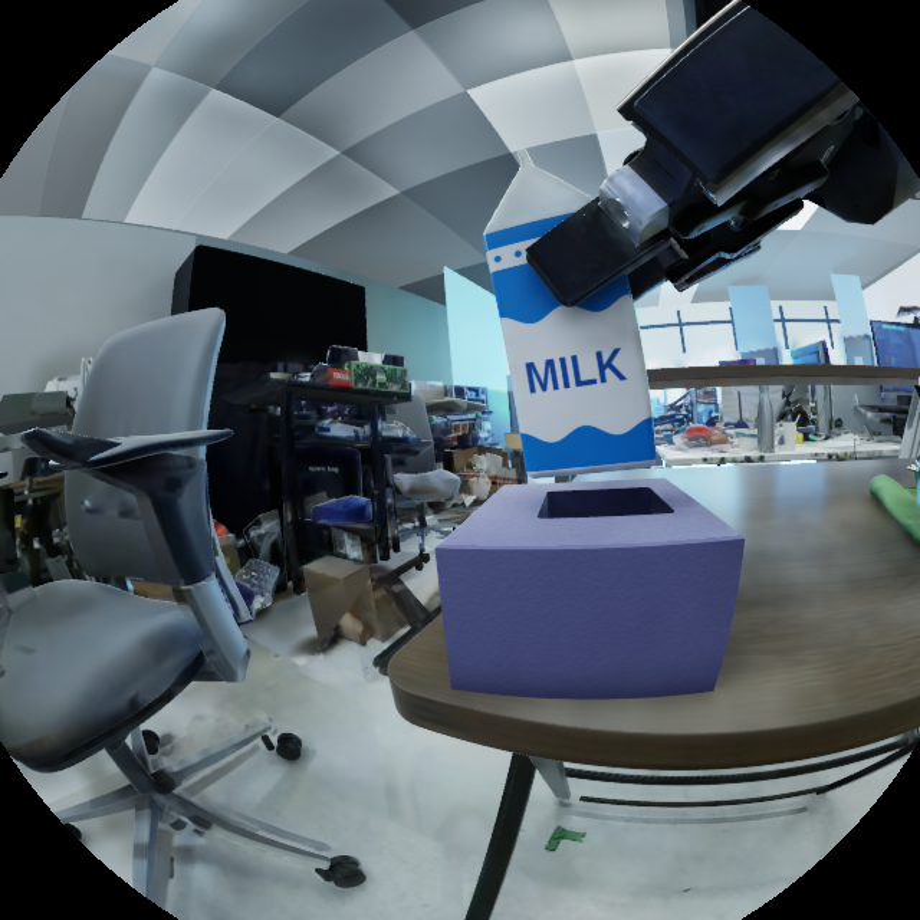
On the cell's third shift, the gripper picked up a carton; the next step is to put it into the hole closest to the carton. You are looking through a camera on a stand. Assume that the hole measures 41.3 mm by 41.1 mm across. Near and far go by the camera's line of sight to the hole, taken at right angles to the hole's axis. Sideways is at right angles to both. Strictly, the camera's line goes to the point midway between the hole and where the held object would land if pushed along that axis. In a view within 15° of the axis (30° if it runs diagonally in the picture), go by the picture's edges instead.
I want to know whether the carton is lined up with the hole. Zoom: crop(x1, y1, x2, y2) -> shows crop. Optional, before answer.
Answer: crop(290, 70, 860, 640)
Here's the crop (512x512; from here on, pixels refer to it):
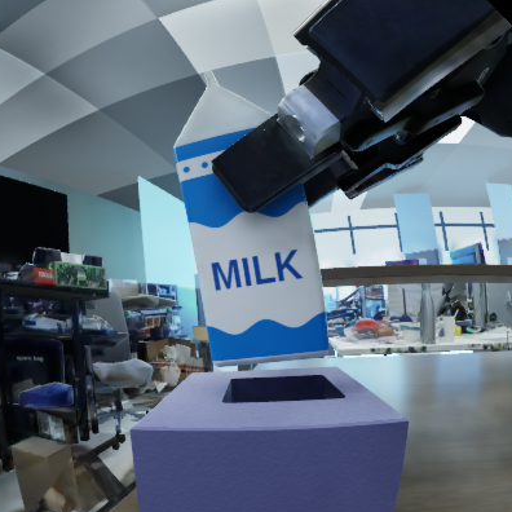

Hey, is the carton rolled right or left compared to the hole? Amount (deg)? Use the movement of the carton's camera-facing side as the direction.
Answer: Left, 8 degrees

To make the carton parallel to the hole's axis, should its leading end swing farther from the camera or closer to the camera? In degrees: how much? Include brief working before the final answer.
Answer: If it were straight, the carton would be seen about 83° from end-on
It's seen about 79° from end-on
Its rear end leans 83 - 79 = 4° closer to the camera, so its leading end points farther from the camera
So: Closer, 4 degrees

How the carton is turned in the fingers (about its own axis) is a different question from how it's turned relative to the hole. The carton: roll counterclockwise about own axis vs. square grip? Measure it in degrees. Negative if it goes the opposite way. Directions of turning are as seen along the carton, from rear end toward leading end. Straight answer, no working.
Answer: +3

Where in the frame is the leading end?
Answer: (274, 354)

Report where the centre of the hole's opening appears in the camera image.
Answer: (280, 387)

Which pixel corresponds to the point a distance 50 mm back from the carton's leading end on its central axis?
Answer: (253, 220)

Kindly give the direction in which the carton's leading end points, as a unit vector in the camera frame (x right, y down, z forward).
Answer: [0.17, 0.98, 0.12]

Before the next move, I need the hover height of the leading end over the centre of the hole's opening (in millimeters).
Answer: 12.2 mm

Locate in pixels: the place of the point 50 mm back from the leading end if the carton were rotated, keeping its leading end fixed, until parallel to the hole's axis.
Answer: (262, 221)

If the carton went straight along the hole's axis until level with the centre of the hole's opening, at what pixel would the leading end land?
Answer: (275, 387)
